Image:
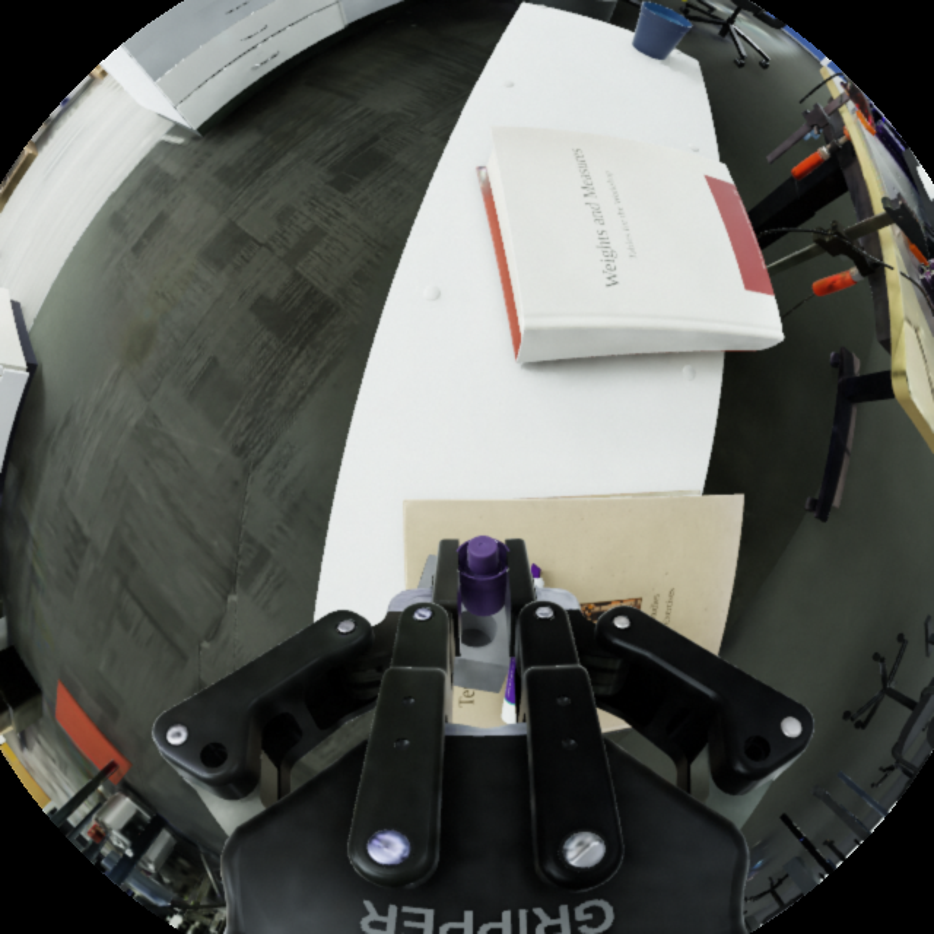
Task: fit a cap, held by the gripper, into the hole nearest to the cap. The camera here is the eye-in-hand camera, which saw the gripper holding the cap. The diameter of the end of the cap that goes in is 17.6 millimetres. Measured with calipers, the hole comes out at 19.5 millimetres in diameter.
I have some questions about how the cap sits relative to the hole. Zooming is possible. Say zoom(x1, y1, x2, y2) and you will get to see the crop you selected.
zoom(400, 500, 610, 710)
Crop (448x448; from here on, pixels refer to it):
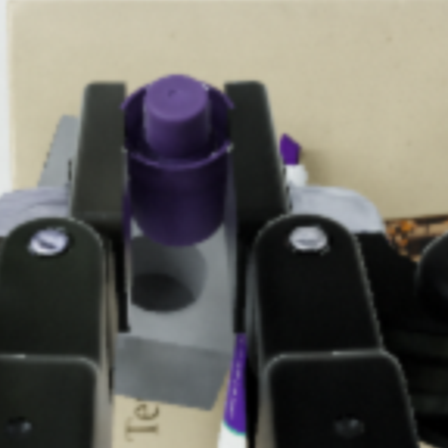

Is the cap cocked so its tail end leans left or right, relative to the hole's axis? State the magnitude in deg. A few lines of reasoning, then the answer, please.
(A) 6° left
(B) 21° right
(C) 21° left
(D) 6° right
Leading end at (179, 208)
20 mm back along its center line: (177, 134)
If it were straight, that would be at (192, 134)
The difference has a component of 14.1 px left
At about 6.61 px/mm, that's 14.1 / 6.61 = 2.1 mm
Its tail end leans asin(2.1 / 20) = 6° that way, so its leading end points right
Answer: A

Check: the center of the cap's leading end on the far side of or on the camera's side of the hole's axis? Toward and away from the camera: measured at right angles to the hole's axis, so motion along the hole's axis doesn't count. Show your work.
Leading end at (179, 208), hole at (160, 271)
Gap along the axis ≈ 30.8 mm
Pushed straight in, it lands at (163, 294)
Its miss has a component of 22.7 px towards the camera
Scale that way ≈ 4.2 px/mm
Offset = 22.7 / 4.2 = 5.4 mm
Answer: Camera's side

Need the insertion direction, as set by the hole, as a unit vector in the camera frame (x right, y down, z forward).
[-0.07, 0.82, 0.57]

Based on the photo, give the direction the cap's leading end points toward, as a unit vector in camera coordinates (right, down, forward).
[0.04, 0.81, 0.58]
